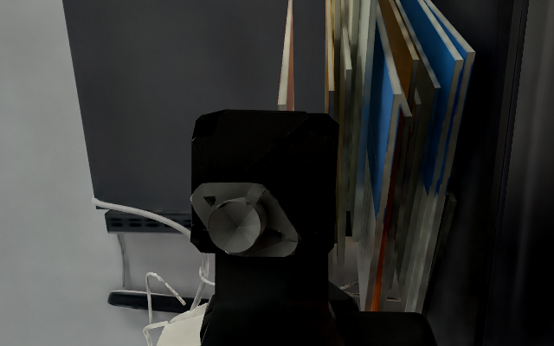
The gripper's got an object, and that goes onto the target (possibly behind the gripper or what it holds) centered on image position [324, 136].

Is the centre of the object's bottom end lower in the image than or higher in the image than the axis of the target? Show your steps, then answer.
Leading end at (292, 154), target at (324, 136)
Gap along the axis ≈ 22.8 mm
Pushed straight on, it lands at (324, 154)
Its miss has a component of 17.6 px toward the bottom of the picture
Scale that way ≈ 1.36 px/mm
Offset = 17.6 / 1.36 = 12.9 mm
Final answer: lower

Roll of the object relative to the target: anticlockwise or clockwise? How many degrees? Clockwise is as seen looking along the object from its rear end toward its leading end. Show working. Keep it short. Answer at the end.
Across its leading end, its midline runs from (290, 29) to (294, 247)
Matched to the target, that would run from (290, 38) to (294, 234)
So it's rolled about 10° anticlockwise
Final answer: anticlockwise, 10 deg

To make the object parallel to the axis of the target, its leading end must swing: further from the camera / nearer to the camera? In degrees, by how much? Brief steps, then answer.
If it were straight, the object would be seen about 94° from end-on
It's seen about 91° from end-on
Its rear end leans 94 - 91 = 3° nearer to the camera, so its leading end points further from the camera
Final answer: nearer, 3 deg

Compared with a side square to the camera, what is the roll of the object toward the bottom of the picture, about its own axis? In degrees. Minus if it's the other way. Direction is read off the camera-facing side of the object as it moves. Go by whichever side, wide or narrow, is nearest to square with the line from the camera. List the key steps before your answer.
Across its leading end, its midline runs from (290, 29) to (294, 247)
Square to the camera, that would run from (291, 32) to (293, 274)
So it's rolled about 28° toward the bottom of the picture
Final answer: 28

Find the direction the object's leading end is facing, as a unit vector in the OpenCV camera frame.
[1.00, -0.01, -0.05]

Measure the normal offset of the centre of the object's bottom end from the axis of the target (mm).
25.6 mm
